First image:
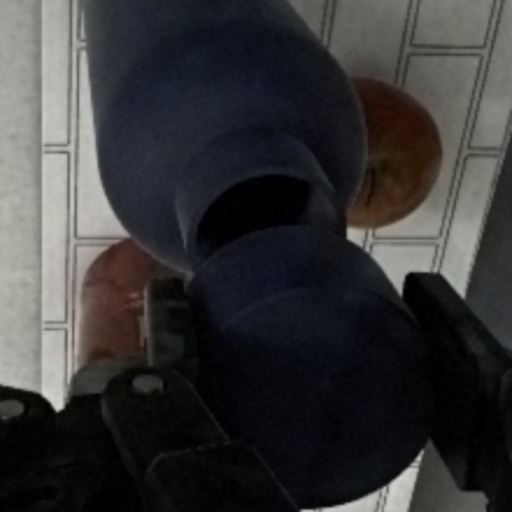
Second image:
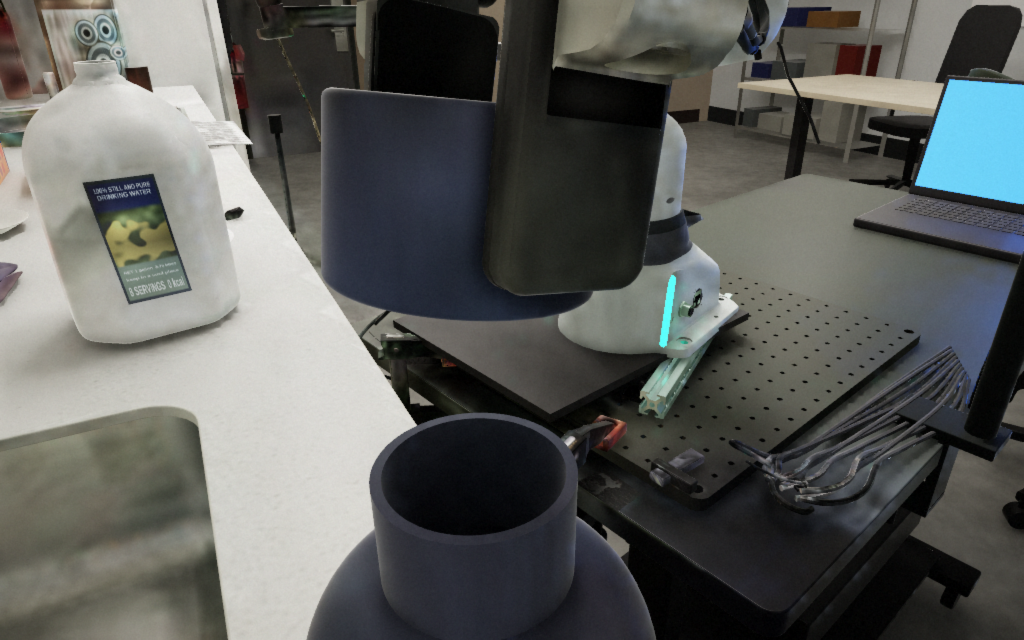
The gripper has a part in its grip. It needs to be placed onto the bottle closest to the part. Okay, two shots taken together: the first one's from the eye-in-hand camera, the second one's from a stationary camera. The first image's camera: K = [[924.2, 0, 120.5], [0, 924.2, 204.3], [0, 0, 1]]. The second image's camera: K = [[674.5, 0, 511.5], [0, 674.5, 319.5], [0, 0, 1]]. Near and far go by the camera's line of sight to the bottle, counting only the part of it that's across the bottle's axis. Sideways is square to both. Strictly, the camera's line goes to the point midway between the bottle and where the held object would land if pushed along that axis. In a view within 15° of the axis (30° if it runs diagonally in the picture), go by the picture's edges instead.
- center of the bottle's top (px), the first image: (267, 239)
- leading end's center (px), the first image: (285, 327)
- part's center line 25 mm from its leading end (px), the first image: (310, 397)
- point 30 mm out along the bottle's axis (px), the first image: (298, 316)
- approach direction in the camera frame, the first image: [-0.07, -0.47, 0.88]
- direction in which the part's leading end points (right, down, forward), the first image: [0.00, -0.33, 0.94]
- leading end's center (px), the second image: (459, 281)
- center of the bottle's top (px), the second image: (474, 469)
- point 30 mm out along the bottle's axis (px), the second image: (467, 314)
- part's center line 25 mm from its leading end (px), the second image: (470, 117)
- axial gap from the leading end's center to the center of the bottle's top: 34.2 mm
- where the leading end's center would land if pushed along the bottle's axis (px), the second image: (467, 457)
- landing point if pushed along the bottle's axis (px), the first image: (251, 237)
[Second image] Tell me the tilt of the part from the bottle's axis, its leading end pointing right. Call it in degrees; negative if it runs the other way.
-6
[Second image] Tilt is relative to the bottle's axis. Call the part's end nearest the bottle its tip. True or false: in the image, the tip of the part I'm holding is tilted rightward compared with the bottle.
False
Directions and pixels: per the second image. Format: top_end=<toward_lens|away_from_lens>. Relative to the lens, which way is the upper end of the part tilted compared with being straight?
top_end=away_from_lens
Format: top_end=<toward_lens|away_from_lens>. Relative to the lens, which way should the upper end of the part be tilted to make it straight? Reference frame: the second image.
top_end=toward_lens
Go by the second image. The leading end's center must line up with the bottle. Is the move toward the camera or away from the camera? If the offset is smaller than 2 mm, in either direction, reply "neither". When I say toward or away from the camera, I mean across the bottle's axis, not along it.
toward
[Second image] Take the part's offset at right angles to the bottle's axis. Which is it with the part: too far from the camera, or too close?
Too far from the camera, 3.6 mm.
